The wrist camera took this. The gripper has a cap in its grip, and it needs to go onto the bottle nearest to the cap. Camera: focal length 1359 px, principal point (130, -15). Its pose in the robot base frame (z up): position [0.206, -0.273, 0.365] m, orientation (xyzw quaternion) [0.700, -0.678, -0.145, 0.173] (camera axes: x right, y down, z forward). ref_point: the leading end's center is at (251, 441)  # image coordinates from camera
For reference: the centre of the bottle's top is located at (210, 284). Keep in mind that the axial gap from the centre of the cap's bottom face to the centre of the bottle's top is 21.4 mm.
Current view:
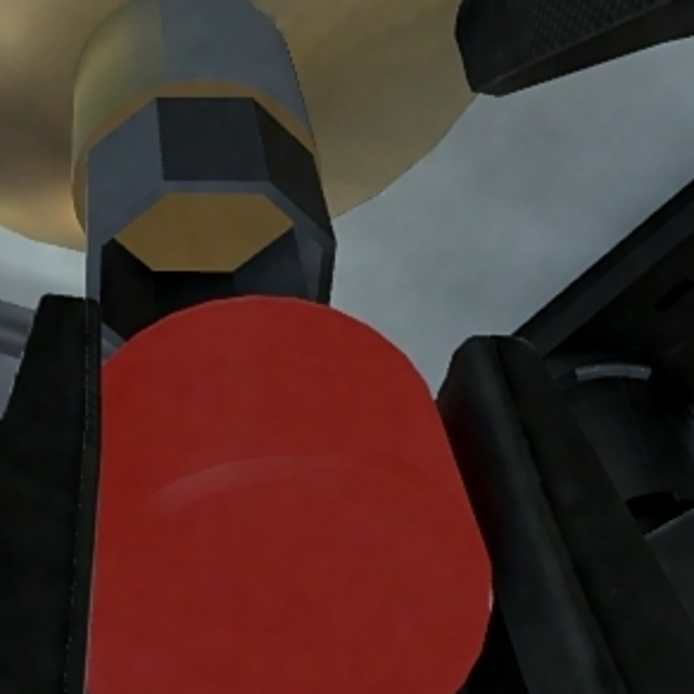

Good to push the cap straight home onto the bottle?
Not yet. Tilt the cap's back end 4° away from the viewer, pivoting on its leading end. Move the cap 1.8 mm to the left. Then push it straight on.
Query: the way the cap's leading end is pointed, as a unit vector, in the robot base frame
[-0.07, -0.01, -1.00]
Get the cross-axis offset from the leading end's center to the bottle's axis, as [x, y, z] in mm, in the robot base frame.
[-0.2, 1.8, 0.0]
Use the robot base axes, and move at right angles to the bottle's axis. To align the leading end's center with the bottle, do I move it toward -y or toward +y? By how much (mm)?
1.8 mm +y
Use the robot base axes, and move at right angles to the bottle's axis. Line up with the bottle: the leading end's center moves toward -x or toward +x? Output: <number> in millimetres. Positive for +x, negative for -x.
-0.2
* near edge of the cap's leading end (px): (230, 288)
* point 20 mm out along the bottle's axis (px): (229, 431)
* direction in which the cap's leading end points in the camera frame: [-0.02, -0.37, 0.93]
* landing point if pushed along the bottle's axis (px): (227, 283)
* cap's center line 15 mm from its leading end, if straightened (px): (273, 587)
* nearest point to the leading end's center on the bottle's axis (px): (230, 443)
